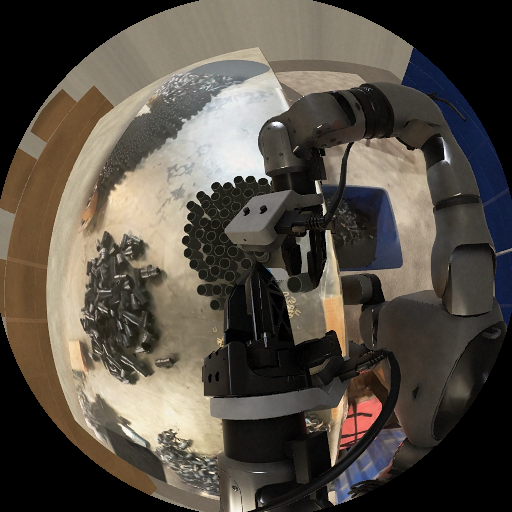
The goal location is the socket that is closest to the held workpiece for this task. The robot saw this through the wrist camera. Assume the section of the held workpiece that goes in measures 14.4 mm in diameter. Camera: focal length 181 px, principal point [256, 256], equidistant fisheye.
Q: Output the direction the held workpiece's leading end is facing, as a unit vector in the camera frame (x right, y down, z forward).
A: [0.71, 0.07, 0.70]

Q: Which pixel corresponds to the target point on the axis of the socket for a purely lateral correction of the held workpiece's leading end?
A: [284, 286]

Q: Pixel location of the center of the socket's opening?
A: [293, 284]

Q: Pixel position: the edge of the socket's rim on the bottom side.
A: [295, 292]

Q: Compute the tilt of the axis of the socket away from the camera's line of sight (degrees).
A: 32 degrees

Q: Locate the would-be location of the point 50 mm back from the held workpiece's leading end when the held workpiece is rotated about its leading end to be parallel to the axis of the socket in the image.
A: [251, 278]

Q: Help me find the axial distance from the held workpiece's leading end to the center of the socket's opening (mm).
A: 19 mm

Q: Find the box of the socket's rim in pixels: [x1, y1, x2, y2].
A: [287, 276, 300, 292]

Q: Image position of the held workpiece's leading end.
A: [284, 275]
